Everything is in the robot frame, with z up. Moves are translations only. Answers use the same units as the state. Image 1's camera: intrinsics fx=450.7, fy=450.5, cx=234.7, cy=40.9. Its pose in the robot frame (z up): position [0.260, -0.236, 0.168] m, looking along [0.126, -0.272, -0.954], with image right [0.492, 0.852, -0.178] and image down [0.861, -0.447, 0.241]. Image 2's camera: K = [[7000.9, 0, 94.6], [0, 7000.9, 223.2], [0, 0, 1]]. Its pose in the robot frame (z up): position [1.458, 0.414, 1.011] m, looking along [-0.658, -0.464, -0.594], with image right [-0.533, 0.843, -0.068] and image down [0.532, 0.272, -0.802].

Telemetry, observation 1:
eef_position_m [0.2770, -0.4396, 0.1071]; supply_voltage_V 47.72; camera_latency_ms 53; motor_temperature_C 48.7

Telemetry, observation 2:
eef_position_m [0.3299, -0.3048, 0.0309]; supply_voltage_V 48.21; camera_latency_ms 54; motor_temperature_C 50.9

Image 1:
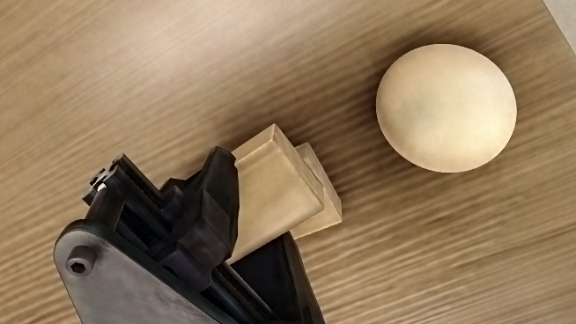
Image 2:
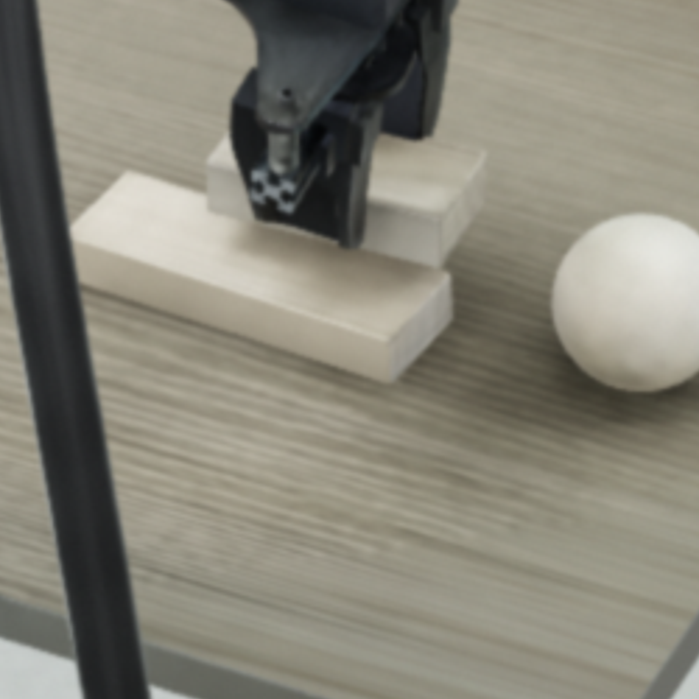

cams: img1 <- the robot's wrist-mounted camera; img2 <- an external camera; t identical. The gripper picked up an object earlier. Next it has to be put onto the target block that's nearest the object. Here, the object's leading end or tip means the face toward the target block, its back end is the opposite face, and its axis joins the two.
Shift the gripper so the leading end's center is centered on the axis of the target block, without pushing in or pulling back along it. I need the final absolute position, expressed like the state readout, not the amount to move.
[0.3459, -0.3210, 0.0309]
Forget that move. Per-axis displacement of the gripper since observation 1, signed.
[0.0529, 0.1348, -0.0762]
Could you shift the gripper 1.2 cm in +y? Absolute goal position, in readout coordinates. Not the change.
[0.3299, -0.2928, 0.0309]
